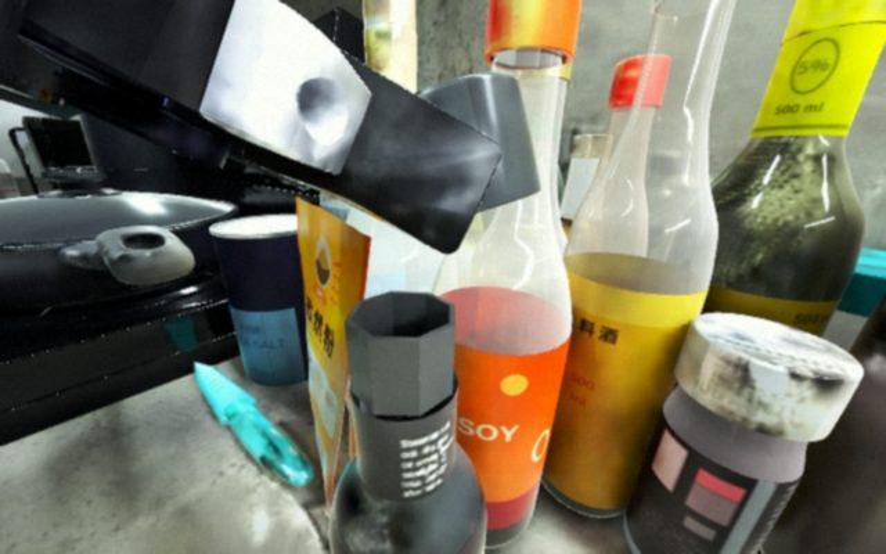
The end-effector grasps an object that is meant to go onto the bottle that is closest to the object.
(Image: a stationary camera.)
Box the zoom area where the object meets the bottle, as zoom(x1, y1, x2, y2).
zoom(310, 20, 650, 360)
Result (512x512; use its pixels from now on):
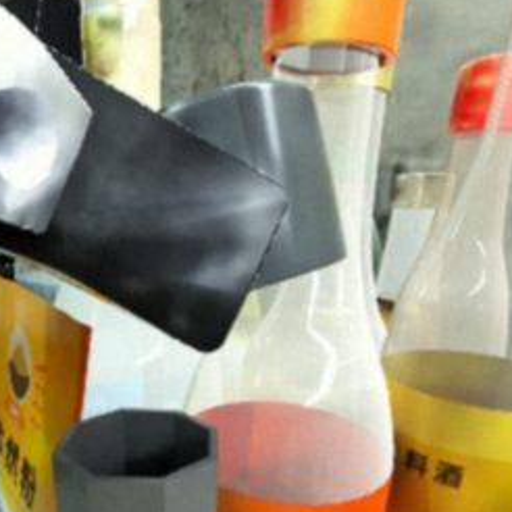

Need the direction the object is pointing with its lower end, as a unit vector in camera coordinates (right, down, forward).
[0.27, 0.94, 0.22]

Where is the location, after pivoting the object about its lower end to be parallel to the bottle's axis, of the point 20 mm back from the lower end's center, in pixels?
(251, 152)

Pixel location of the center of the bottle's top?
(139, 440)

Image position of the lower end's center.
(243, 288)

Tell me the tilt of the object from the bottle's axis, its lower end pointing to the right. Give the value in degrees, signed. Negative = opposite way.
17.1

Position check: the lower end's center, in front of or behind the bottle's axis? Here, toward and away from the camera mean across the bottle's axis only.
Behind

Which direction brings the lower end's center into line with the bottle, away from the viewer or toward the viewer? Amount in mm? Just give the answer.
Toward, 6 mm

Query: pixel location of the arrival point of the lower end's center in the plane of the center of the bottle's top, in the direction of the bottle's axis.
(236, 425)

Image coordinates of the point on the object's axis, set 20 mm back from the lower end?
(211, 160)

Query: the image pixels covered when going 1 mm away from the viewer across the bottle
2.8

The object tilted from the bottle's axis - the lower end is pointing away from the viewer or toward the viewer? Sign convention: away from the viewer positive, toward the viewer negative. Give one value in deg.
-7.7

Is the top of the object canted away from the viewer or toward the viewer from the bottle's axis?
Away

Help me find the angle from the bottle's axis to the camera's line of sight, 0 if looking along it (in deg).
63.0 deg
